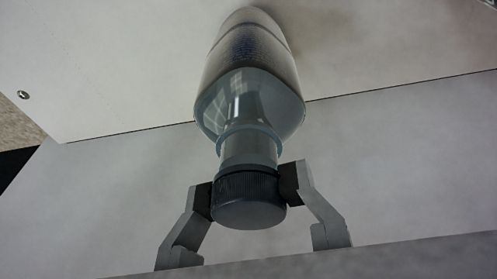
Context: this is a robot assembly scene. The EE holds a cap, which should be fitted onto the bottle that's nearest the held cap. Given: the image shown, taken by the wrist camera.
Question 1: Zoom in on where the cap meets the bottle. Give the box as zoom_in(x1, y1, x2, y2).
zoom_in(180, 120, 310, 250)
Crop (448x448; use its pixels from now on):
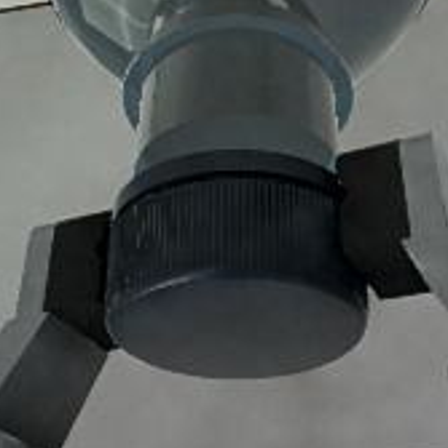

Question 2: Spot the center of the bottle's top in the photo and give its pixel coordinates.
(237, 181)

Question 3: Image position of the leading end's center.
(237, 219)

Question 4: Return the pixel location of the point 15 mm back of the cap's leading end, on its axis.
(237, 308)

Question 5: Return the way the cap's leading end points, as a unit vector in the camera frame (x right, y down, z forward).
[0.00, -0.77, 0.64]

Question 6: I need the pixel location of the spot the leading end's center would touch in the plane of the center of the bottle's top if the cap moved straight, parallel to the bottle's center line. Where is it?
(237, 200)

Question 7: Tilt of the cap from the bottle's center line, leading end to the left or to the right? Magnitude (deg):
0°

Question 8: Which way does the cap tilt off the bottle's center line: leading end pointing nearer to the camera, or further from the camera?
Nearer

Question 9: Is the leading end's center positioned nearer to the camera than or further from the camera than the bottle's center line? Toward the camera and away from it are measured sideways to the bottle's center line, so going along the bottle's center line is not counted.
Further

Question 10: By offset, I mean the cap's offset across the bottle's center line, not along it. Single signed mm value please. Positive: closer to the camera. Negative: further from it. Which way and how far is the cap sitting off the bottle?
-5.1
